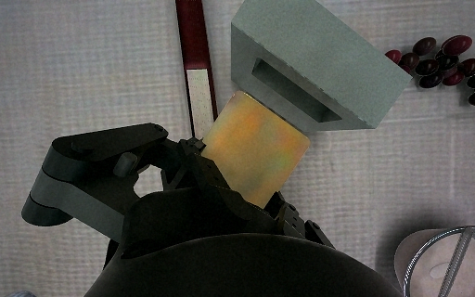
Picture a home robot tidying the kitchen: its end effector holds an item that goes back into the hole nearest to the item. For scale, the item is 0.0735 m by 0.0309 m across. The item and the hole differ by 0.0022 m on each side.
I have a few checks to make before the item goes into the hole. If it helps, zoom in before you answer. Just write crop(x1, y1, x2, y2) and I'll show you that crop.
crop(180, 10, 400, 230)
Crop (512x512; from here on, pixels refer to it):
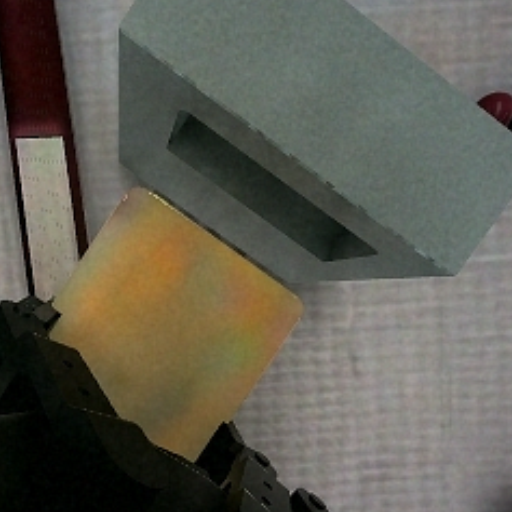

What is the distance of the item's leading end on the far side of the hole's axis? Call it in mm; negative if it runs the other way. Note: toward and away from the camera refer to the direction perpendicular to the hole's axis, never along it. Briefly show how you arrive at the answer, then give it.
Leading end at (214, 247), hole at (262, 195)
Gap along the axis ≈ 23.3 mm
Pushed straight in, it lands at (250, 194)
Its miss has a component of 5.5 px away from the camera
Scale that way ≈ 1.11 px/mm
Offset = 5.5 / 1.11 = 5.0 mm
So: 5.0

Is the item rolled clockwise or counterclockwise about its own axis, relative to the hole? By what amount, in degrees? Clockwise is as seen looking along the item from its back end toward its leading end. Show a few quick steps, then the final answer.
Across its leading end, its midline runs from (132, 189) to (291, 303)
Matched to the hole, that would run from (132, 190) to (292, 303)
So it's rolled about 2° clockwise
So: Clockwise, 2 degrees

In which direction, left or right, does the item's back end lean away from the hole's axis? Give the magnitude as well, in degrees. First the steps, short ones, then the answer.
Leading end at (214, 247)
50 mm back along its center line: (138, 359)
If it were straight, that would be at (138, 359)
The difference has a component of 0.4 px right
At about 2.68 px/mm, that's 0.4 / 2.68 = 0.1 mm
Its back end leans asin(0.1 / 50) = 0° that way
So: 0 degrees
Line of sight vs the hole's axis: 68 degrees
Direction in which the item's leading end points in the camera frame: [0.56, -0.83, -0.03]
